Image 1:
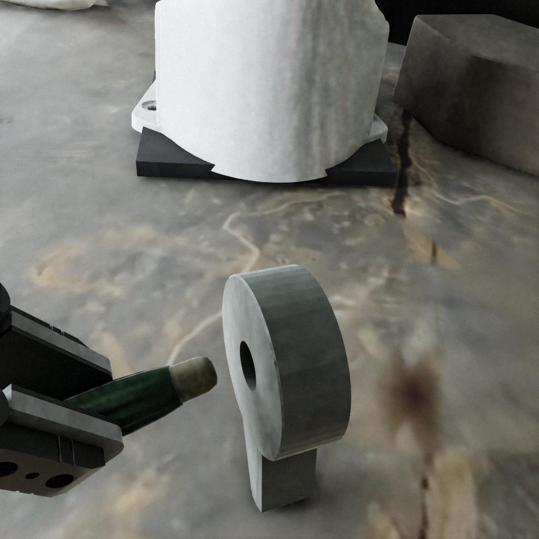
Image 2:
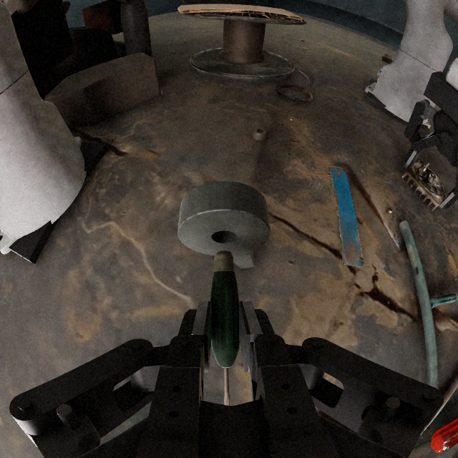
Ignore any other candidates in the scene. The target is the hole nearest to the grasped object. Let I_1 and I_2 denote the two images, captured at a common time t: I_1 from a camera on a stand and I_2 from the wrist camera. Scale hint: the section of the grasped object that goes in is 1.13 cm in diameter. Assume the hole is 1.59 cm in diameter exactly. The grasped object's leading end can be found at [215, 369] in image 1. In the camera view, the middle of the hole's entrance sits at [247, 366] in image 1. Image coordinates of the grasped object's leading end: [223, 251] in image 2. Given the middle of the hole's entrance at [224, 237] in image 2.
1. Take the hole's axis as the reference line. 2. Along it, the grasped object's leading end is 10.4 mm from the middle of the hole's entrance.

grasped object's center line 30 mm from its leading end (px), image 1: [118, 407]
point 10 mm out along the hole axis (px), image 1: [216, 373]
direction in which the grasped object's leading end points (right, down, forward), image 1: [0.93, -0.35, 0.14]
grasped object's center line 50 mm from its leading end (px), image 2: [225, 336]
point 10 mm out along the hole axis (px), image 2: [224, 251]
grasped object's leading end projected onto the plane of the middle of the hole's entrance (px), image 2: [223, 235]
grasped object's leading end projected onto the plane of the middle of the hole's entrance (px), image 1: [247, 361]
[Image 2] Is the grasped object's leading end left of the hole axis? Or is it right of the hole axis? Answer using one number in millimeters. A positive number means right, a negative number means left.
-0.3
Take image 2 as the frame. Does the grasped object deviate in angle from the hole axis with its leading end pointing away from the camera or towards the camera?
towards
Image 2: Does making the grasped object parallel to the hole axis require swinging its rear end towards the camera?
yes
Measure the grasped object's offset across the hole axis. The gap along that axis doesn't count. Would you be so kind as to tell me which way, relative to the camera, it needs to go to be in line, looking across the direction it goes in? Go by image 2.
Away from the camera
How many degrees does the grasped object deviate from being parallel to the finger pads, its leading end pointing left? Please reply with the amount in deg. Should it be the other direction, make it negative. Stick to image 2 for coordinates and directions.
1
